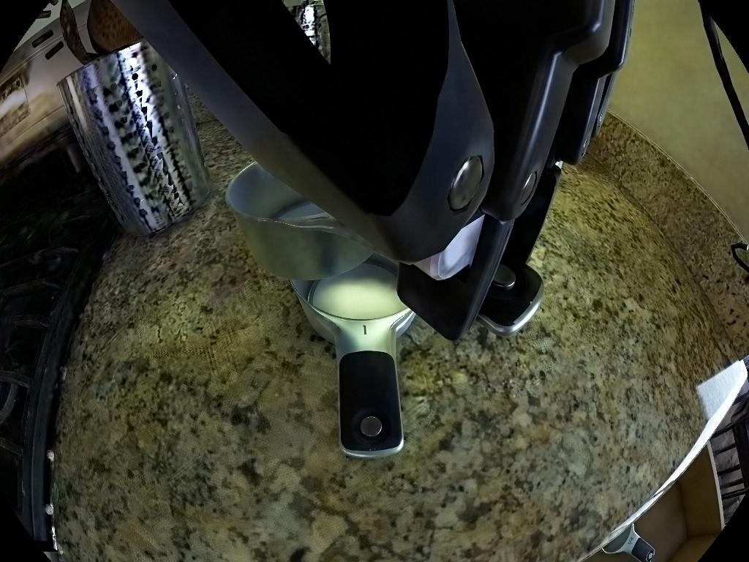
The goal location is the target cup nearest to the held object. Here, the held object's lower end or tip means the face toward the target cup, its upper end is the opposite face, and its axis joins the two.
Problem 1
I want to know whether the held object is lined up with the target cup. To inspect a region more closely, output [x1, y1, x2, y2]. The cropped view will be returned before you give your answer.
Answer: [50, 20, 460, 430]
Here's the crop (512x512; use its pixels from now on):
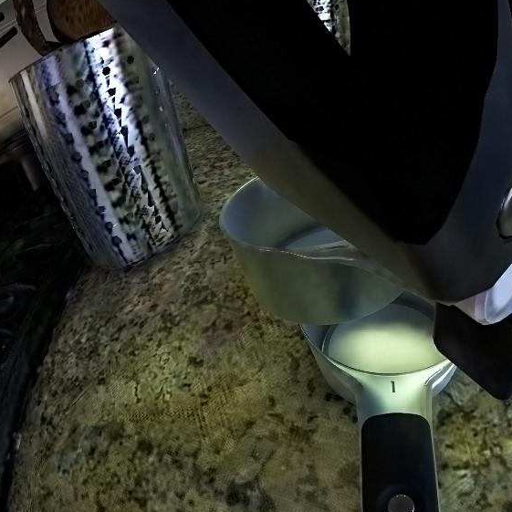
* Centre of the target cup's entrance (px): [388, 293]
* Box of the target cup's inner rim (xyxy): [297, 236, 478, 373]
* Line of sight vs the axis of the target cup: 43°
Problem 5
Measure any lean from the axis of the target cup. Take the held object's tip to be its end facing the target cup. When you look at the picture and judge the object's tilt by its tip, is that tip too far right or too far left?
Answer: The tip is too far right.
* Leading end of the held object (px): [332, 266]
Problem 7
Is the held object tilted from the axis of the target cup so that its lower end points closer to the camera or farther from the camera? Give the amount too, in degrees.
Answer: 6° closer
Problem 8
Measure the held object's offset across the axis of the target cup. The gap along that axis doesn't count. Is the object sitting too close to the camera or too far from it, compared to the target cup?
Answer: Too close
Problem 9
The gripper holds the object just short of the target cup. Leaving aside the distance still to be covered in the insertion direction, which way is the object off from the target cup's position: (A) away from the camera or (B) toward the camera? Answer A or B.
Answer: B
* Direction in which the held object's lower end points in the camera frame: [0.02, 0.68, 0.73]
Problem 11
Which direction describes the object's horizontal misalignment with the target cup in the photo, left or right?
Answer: Left
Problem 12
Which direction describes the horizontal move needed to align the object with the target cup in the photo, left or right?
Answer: Right
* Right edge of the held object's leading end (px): [414, 259]
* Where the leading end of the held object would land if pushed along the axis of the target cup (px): [337, 304]
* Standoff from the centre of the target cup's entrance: 2.29 cm
